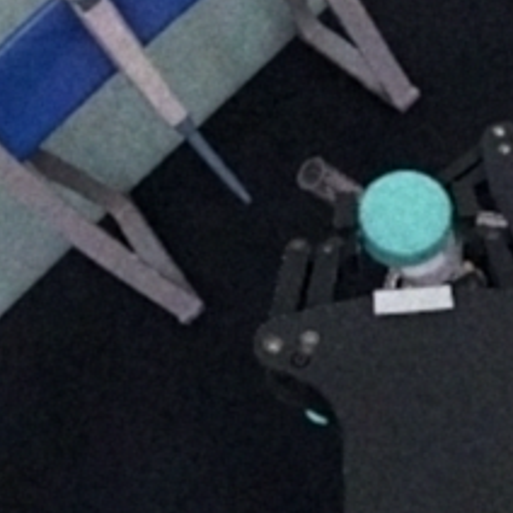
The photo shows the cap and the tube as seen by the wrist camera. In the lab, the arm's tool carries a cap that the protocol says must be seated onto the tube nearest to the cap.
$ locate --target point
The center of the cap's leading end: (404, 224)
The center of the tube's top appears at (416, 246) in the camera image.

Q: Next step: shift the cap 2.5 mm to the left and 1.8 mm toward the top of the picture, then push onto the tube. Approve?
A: No. Swing the cap's back end 14.5° to the left, pivoting on its leading end. Then make that move, and slide it straight on.
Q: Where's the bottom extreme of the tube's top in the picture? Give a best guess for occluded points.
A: (417, 278)
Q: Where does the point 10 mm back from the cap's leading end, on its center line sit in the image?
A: (404, 215)
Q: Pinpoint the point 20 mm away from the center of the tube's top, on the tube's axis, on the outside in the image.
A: (405, 230)
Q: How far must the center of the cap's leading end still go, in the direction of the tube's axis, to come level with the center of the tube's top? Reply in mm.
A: Unclear at this size: roughly 16 to 42 mm. A closer look would help.
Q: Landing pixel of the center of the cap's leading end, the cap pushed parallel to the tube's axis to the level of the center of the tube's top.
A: (422, 249)
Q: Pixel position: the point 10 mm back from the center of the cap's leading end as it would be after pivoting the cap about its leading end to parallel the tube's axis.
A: (397, 215)
